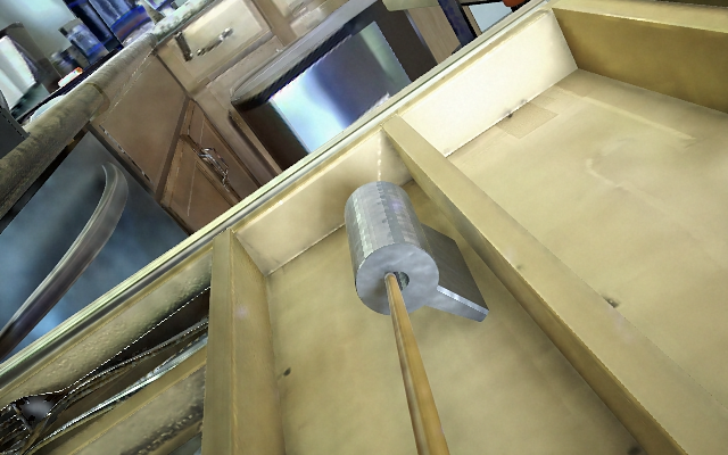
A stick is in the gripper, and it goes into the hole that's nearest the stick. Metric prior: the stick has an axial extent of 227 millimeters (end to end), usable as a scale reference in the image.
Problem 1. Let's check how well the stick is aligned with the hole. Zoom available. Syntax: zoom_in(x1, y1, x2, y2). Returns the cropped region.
zoom_in(340, 230, 460, 350)
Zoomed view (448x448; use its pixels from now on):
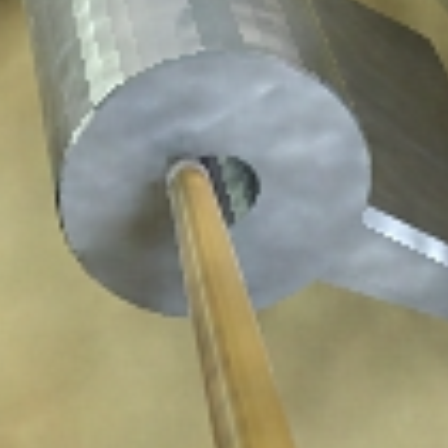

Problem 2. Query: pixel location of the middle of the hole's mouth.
[215, 192]

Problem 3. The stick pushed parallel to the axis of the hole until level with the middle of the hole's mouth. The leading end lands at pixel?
[183, 160]

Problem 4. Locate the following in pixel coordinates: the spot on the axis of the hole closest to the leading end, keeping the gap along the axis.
[220, 209]

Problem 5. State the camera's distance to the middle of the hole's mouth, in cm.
18.2 cm

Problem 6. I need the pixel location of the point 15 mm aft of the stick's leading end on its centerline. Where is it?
[213, 282]

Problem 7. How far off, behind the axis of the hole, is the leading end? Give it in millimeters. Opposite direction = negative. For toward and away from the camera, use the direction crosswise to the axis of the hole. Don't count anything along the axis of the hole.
-4

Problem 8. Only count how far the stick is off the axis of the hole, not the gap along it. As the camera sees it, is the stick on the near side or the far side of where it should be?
the near side

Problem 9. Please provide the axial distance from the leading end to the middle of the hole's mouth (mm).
3

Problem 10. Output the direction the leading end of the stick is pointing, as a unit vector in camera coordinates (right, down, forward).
[-0.09, -0.45, 0.89]

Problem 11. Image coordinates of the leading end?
[187, 177]

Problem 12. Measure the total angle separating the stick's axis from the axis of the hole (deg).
1
